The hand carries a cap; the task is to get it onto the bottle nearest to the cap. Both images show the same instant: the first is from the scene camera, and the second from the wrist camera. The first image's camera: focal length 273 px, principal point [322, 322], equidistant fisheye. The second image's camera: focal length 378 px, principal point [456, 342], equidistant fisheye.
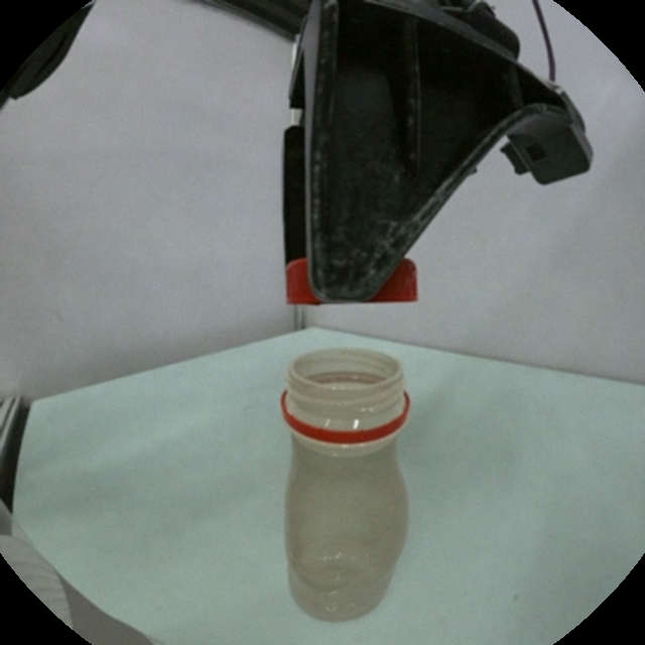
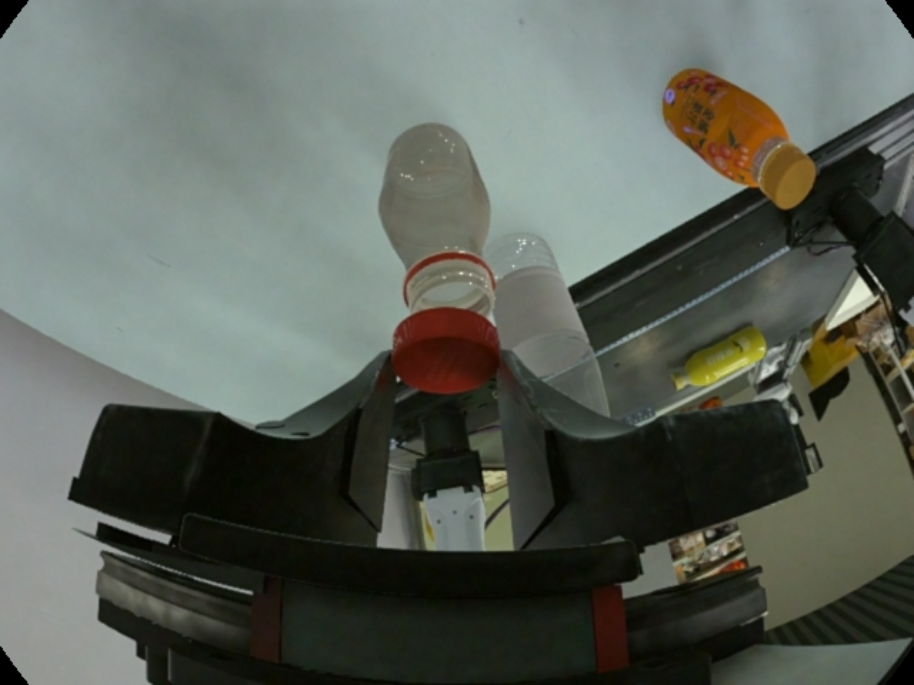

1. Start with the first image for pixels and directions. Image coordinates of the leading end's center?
[352, 302]

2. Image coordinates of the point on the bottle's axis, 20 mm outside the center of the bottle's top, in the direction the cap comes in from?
[346, 296]

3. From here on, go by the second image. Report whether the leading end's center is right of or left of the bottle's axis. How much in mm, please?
5.1 mm left

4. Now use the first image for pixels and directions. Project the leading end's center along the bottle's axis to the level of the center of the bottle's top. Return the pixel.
[351, 356]

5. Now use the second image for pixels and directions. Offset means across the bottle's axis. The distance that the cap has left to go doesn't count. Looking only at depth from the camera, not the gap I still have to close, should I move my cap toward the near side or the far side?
Toward the far side.

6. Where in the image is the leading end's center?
[445, 342]

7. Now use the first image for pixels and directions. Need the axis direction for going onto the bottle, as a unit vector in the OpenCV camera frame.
[0.01, 0.98, 0.21]

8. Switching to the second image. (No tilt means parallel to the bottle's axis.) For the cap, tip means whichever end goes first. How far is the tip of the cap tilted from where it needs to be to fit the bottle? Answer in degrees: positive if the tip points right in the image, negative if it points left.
+7°

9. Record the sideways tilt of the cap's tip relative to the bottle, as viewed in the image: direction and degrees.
Right, 7°

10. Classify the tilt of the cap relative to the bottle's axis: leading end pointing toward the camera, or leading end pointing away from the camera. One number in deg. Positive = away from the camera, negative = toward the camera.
1

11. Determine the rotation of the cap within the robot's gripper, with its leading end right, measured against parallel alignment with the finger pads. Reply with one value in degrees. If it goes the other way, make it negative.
0

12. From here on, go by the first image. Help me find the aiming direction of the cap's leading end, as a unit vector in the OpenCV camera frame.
[0.03, 1.00, 0.09]

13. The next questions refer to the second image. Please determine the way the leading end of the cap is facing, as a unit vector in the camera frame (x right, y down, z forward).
[-0.03, -0.81, 0.59]

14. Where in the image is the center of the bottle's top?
[453, 311]

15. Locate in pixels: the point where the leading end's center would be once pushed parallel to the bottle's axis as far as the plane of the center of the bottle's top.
[439, 307]

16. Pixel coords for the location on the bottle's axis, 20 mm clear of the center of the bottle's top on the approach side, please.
[460, 350]

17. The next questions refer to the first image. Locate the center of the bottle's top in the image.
[346, 363]

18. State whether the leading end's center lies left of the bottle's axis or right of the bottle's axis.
right

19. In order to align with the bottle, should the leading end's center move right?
no
